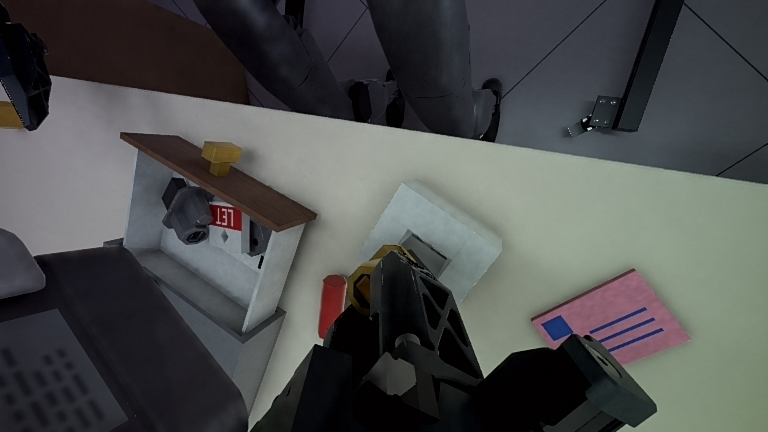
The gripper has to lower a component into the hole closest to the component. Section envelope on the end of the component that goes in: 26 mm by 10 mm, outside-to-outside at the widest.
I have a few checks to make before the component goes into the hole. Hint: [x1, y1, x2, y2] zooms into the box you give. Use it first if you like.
[320, 180, 500, 360]
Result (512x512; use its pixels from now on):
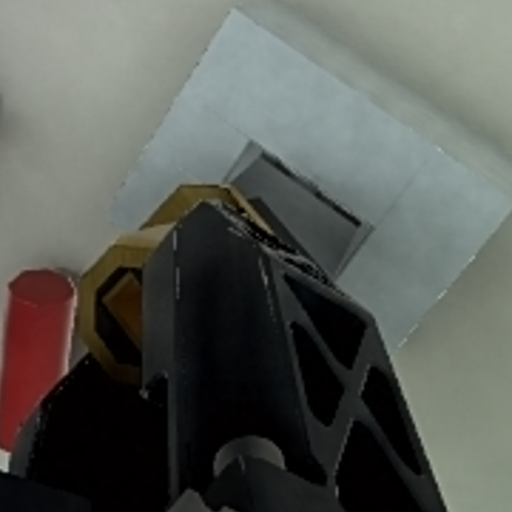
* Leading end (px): (284, 258)
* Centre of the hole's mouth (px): (292, 210)
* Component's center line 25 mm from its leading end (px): (231, 279)
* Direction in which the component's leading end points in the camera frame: [0.47, 0.01, 0.88]
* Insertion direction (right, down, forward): [0.35, -0.18, 0.92]
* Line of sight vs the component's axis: 23.5°
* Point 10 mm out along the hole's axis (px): (280, 225)
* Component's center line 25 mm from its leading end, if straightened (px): (249, 308)
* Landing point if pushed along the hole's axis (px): (291, 248)

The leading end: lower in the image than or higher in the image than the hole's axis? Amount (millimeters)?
8 mm lower

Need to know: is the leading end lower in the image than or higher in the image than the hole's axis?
Lower

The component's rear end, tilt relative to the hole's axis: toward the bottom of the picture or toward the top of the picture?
Up

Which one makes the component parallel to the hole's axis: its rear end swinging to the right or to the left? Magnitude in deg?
8.4° right

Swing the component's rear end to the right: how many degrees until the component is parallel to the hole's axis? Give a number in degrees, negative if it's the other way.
8.4

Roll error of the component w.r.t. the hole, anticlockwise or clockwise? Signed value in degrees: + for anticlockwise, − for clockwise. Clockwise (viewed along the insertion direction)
-9.0
